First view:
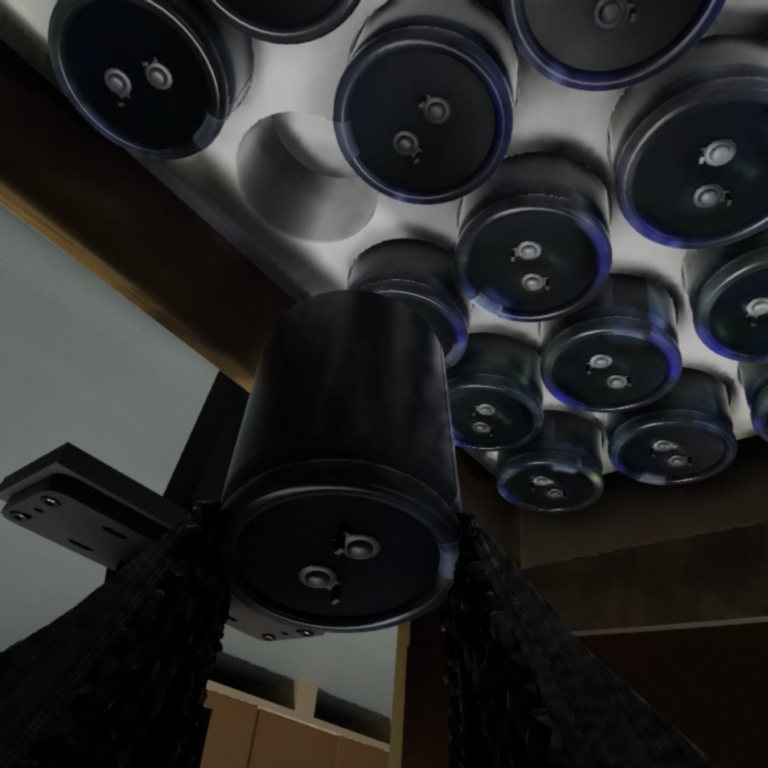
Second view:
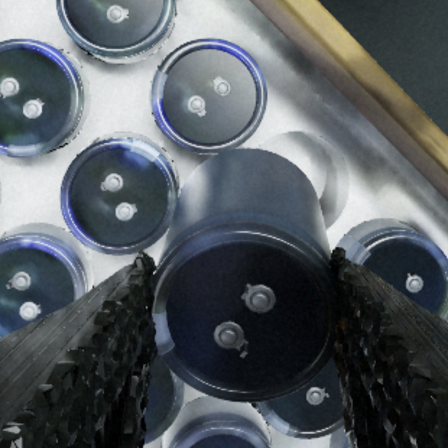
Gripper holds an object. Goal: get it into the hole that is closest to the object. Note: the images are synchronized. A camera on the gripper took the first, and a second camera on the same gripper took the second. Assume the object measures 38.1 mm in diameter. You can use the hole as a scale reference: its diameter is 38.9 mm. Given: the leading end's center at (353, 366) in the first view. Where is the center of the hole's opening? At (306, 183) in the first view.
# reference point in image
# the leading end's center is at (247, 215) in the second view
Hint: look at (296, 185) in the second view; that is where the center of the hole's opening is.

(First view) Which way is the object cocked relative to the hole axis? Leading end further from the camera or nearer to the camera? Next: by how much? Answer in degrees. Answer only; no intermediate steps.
further, 15 deg
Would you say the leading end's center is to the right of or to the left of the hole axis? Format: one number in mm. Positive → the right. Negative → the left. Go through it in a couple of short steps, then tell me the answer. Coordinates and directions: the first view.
Leading end at (353, 366), hole at (306, 183)
Gap along the axis ≈ 59.9 mm
Pushed straight in, it lands at (397, 201)
Its miss has a component of 92.7 px to the right
Scale that way ≈ 3.73 px/mm
Offset = 92.7 / 3.73 = 24.9 mm
So: +24.9
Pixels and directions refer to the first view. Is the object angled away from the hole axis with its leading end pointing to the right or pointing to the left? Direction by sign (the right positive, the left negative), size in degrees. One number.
-5
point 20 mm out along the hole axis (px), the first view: (286, 227)
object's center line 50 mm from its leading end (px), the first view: (338, 567)
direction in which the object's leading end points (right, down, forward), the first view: [0.01, -0.62, 0.78]
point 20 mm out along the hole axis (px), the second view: (308, 194)
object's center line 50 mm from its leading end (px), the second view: (243, 320)
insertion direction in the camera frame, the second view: [-0.09, -0.01, 1.00]
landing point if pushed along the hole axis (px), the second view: (225, 184)
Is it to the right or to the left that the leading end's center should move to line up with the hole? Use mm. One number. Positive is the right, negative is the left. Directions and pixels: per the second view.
+25.4
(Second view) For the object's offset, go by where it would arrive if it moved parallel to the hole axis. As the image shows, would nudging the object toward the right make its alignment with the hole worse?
No
